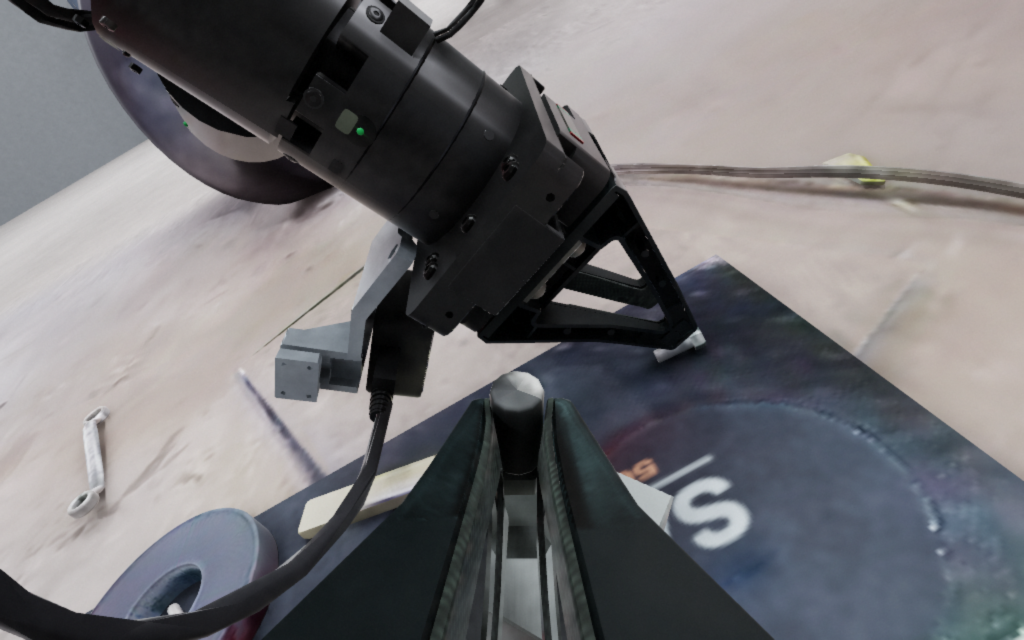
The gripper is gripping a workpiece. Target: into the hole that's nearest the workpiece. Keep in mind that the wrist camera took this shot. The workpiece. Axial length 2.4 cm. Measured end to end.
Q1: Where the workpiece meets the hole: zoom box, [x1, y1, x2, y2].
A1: [340, 330, 650, 640]
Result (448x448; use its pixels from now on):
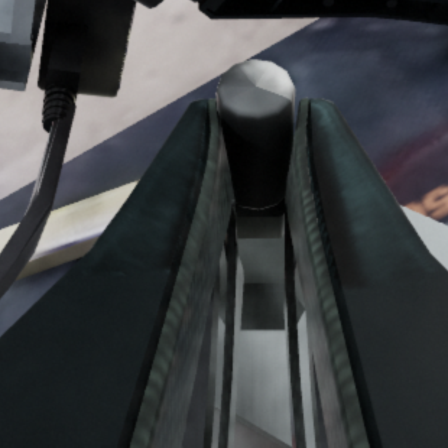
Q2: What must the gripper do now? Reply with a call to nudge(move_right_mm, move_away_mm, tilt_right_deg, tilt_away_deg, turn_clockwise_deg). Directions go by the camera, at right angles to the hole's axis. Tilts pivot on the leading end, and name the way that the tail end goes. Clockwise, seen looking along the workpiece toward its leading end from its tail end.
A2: nudge(0.0, -1.5, -1, 1, 0)
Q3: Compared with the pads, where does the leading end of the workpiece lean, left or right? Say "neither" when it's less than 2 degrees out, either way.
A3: neither
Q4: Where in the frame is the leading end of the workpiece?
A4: (257, 208)
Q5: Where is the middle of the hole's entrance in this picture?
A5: (259, 278)
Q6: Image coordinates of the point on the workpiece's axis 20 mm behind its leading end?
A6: (257, 108)
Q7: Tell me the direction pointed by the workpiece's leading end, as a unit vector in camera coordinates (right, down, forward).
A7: [0.00, 0.75, 0.66]
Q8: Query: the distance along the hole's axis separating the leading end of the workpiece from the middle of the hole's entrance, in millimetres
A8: 15 mm
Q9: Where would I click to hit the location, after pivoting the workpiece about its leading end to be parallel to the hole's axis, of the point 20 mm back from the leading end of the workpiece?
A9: (254, 107)
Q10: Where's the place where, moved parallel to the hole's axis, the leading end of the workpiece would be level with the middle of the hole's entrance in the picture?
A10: (258, 269)
